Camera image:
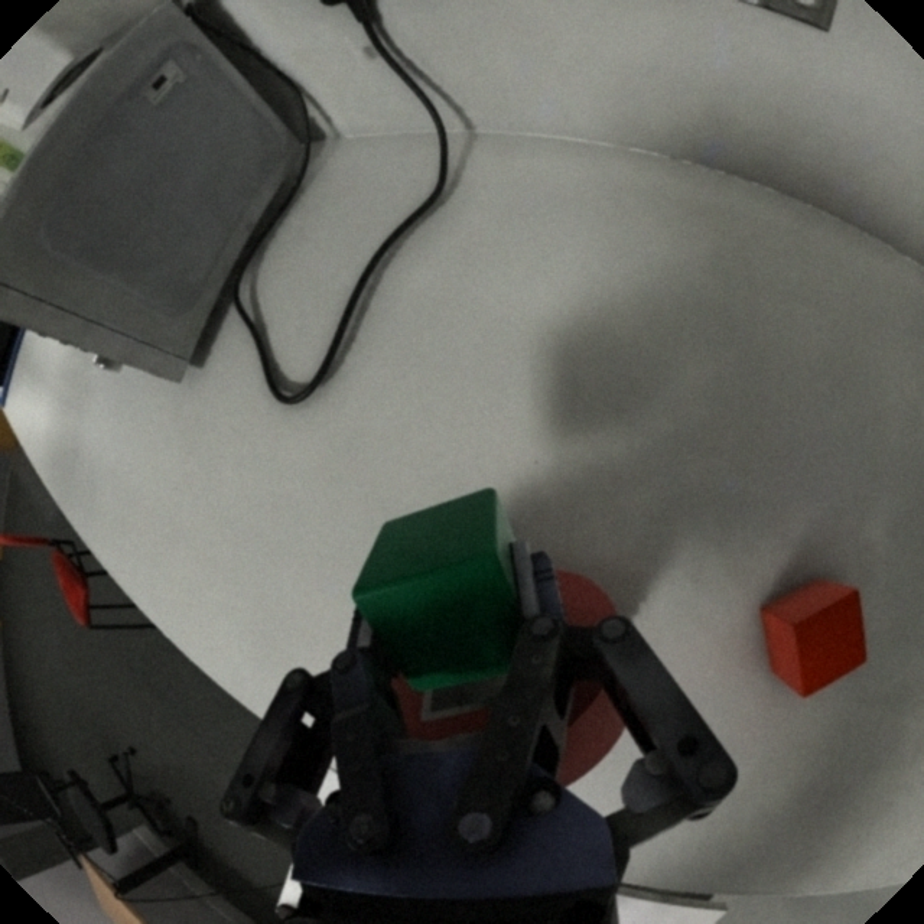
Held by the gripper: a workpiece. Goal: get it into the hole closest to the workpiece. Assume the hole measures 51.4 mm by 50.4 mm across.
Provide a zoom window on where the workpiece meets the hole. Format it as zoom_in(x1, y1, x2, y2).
zoom_in(350, 490, 680, 820)
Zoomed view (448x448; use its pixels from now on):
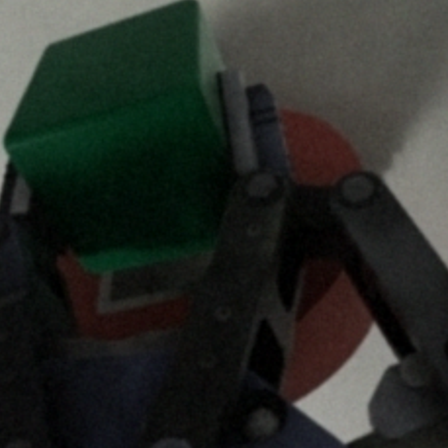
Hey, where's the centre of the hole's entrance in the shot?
(188, 221)
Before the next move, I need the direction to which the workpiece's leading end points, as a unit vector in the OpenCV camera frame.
[0.37, 0.88, 0.29]
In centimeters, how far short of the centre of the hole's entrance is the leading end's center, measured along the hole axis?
1.38 cm
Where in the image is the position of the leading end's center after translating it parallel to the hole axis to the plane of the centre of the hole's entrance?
(193, 227)
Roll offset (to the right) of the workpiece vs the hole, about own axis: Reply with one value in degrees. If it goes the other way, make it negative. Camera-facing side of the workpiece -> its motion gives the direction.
0
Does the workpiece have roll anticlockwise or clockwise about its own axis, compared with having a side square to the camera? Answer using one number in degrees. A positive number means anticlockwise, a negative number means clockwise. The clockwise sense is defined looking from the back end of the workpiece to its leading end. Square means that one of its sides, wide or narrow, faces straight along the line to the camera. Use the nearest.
-20
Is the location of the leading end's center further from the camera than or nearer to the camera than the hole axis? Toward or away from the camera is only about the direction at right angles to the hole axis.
Nearer
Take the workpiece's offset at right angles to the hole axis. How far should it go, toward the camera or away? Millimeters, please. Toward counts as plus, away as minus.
-3.8 mm
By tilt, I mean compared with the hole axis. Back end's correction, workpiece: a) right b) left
b
